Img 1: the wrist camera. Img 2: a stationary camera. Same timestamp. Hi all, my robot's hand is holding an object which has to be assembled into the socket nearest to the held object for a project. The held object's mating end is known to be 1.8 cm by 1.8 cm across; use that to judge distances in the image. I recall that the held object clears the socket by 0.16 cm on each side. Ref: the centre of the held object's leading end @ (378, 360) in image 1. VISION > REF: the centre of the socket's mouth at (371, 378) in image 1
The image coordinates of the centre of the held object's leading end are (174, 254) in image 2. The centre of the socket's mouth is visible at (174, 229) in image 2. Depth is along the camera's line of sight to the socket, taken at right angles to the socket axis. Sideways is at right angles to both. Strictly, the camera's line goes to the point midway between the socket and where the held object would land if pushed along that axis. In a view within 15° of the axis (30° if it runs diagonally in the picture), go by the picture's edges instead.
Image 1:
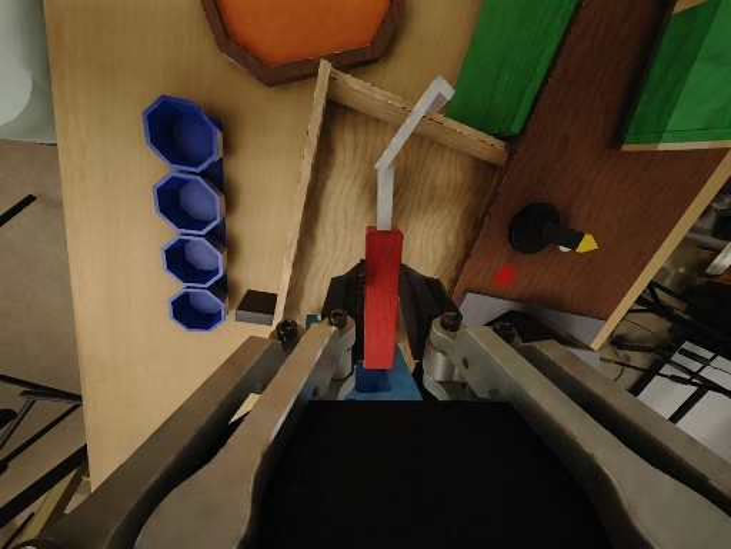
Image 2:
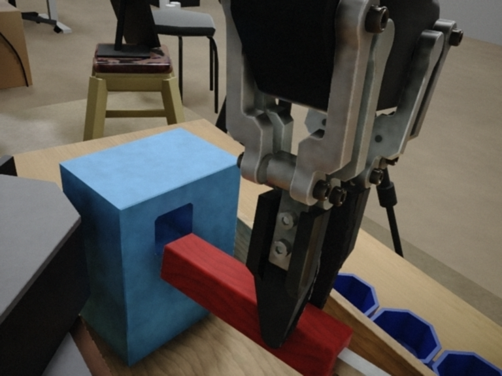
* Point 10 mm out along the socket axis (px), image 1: (373, 364)
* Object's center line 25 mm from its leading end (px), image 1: (379, 326)
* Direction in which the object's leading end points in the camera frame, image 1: [-0.01, 0.93, 0.37]
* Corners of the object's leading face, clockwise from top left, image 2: (162, 243), (191, 230), (186, 263), (157, 278)
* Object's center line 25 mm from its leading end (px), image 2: (217, 281)
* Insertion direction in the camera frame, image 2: [-0.72, -0.41, 0.56]
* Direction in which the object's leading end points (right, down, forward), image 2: [-0.79, -0.39, 0.47]
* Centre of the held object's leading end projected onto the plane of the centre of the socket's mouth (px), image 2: (165, 247)
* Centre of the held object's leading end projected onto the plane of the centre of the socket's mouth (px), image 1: (376, 368)

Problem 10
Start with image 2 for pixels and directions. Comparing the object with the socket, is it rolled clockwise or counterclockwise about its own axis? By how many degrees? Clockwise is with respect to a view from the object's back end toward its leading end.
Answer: 8.1 degrees clockwise

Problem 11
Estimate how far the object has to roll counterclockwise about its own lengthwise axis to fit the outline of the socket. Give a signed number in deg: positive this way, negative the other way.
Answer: +8.1

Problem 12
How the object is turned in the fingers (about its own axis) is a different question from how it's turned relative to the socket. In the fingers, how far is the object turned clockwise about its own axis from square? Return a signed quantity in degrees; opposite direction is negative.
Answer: -1.5

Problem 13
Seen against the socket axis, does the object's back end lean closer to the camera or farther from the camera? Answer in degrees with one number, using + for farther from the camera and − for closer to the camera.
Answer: +4.6

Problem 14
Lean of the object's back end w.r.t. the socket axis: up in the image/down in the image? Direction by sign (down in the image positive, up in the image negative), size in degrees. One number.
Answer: -4.1

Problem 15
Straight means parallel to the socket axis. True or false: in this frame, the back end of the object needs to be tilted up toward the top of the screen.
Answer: False
